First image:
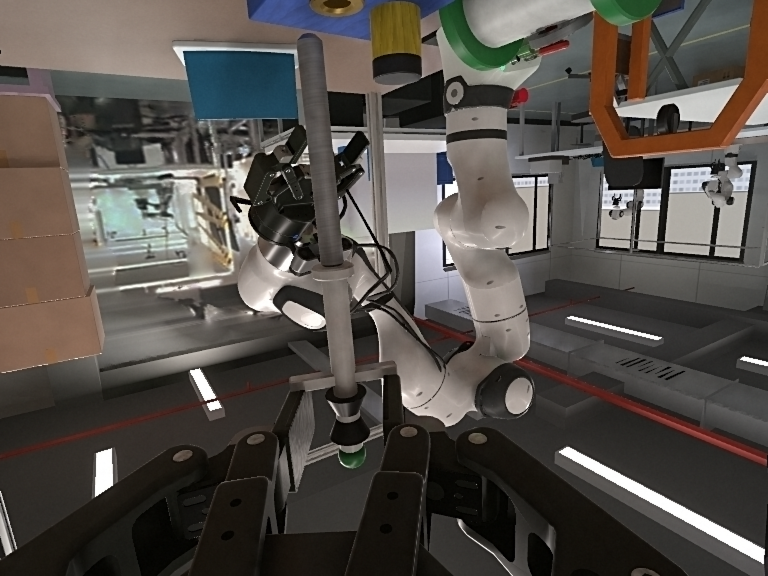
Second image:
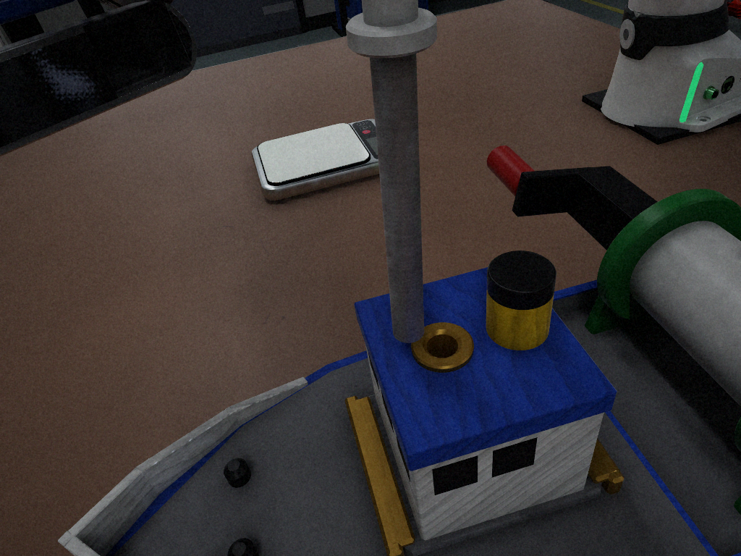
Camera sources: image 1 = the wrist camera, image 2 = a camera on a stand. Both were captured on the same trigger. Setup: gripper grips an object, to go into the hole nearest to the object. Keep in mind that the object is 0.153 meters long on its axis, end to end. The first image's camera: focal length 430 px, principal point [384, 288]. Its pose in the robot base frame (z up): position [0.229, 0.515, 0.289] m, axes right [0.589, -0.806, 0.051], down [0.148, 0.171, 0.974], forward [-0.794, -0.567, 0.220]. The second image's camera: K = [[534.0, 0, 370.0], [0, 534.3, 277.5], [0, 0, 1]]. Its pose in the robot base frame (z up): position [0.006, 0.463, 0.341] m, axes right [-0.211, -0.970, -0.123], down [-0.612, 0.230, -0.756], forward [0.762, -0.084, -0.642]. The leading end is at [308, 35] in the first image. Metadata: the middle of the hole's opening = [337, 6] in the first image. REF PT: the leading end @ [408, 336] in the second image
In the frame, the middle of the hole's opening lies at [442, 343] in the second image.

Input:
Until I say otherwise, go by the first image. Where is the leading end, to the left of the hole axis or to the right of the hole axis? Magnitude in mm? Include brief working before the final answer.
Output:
Leading end at [308, 35], hole at [337, 6]
Gap along the axis ≈ 8.8 mm
Pushed straight in, it lands at [306, 3]
Its miss has a component of 31.1 px left
Scale that way ≈ 3.29 px/mm
Offset = 31.1 / 3.29 = 9.5 mm
Final answer: Left, 9.5 mm

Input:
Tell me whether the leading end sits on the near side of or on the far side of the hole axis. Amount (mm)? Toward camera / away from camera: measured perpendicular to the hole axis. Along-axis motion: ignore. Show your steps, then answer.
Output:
The first image: leading end at [308, 35], hole at [337, 6]
The second image: leading end at [408, 336], hole at [442, 343]
Let g be the gap along the axis, d the offset away from the first image's camera, and s the offset to the right in the first image
s ≈ -9.4 mm
In the first image it looks 7.2 mm out along the axis: 0.94 g + 0.35 d + 0.01 s = 7.2
In the second image it looks 2.2 mm out along the axis: 0.67 g - 0.52 d + 0.53 s = 2.2
Solving: g = 8.7 mm, d = -2.6 mm
Final answer: Near side, 2.6 mm

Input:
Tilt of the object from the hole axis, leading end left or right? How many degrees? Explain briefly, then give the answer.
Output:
Leading end at [308, 35]
50 mm back along its center line: [325, 201]
If it were straight, that would be at [322, 201]
The difference has a component of 3.6 px right
At about 3.02 px/mm, that's 3.6 / 3.02 = 1.2 mm
Its tail end leans asin(1.2 / 50) = 1° that way, so its leading end points left
Final answer: Left, 1 degree

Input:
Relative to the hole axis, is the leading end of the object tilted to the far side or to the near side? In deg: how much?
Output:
Near side, 2 degrees
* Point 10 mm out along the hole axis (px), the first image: [339, 41]
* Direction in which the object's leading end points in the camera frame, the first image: [-0.07, -0.97, -0.25]
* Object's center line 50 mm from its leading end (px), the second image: [398, 160]
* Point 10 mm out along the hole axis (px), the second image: [440, 317]
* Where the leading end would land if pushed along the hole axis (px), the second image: [411, 358]

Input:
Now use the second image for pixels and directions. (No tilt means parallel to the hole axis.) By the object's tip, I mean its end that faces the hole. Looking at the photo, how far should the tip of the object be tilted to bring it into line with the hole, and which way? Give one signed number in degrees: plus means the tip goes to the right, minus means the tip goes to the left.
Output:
2°

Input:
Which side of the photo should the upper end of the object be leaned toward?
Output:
The left.
